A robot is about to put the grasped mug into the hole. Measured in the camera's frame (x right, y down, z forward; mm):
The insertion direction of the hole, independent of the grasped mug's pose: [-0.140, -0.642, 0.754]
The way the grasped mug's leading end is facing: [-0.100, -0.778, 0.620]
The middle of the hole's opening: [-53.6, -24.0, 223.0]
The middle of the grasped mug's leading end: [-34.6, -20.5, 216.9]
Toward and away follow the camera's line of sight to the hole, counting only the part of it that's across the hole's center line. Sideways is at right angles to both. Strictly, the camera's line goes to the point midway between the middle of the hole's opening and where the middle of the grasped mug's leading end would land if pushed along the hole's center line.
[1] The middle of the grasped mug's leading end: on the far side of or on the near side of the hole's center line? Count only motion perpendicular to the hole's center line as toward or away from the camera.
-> Near side

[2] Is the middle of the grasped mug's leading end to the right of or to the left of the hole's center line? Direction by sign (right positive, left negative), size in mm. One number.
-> 17.4

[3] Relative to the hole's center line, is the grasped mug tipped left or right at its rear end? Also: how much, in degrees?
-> Left, 1°

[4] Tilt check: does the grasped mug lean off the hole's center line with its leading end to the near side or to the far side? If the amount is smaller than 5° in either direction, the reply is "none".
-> Near side
